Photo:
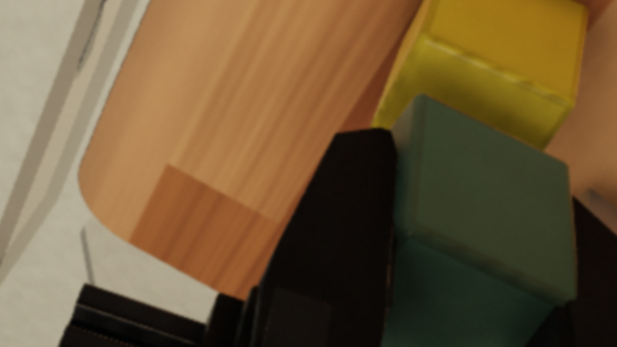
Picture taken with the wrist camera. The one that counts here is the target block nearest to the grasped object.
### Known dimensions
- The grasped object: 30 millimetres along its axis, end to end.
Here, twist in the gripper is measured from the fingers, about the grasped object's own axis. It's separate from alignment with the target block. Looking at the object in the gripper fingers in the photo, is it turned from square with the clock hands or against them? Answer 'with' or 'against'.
with

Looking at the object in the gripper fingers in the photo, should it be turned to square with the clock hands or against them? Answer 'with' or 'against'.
against

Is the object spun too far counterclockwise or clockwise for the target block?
Clockwise

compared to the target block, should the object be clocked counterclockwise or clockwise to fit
counterclockwise

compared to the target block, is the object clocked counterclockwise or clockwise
clockwise

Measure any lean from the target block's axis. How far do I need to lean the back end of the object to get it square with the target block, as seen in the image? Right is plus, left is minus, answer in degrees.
-8.0°

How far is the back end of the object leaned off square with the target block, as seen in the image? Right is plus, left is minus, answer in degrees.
8.0°
